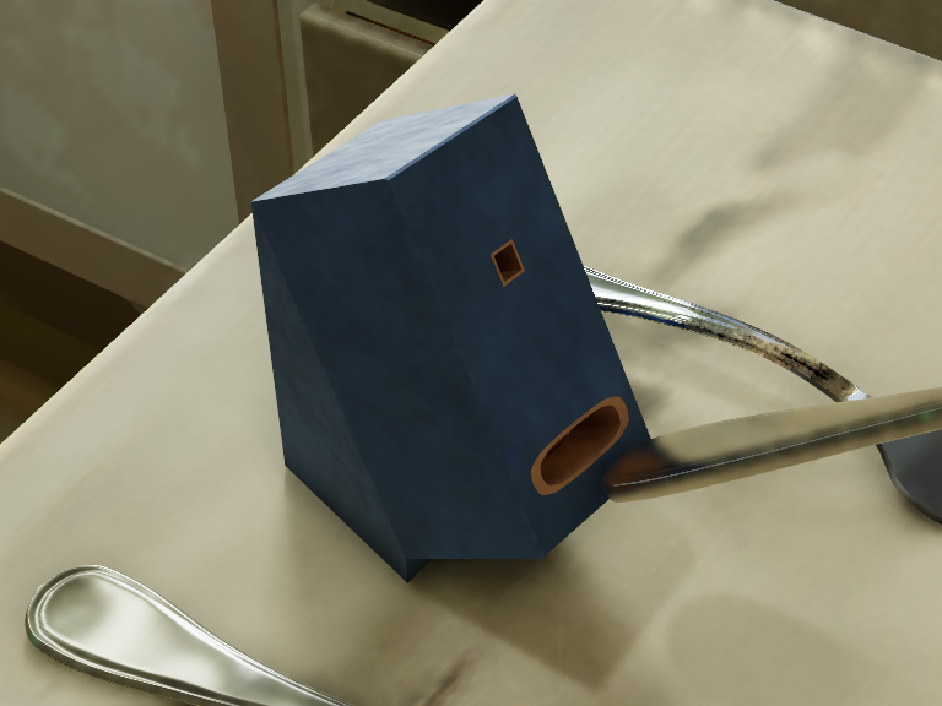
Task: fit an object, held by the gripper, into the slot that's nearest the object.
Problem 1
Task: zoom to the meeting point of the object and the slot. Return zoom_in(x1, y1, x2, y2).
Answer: zoom_in(402, 166, 942, 706)
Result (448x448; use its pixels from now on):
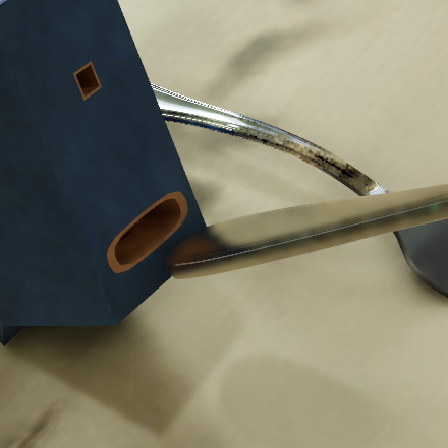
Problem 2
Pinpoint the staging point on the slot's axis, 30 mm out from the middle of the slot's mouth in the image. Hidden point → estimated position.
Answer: [249, 226]
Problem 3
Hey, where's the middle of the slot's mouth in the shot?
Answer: [148, 231]
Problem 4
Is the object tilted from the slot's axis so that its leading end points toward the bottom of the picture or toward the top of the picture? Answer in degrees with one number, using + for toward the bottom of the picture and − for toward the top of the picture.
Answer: 8
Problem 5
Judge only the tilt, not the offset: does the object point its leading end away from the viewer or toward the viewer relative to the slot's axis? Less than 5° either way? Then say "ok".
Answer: ok
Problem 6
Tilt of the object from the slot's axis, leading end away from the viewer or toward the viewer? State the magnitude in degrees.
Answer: toward, 3°
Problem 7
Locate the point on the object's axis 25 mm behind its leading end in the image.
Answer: [262, 238]
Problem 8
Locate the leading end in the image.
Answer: [176, 255]
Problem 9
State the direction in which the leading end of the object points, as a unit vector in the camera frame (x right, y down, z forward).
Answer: [-0.73, 0.20, 0.66]
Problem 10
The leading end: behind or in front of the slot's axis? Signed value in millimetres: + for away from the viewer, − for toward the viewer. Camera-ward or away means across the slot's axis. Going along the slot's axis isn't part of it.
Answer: 6.0
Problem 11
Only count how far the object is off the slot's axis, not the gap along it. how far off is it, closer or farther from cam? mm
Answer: farther, 6.0 mm
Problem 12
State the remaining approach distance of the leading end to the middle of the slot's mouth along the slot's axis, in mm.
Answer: 3.0 mm
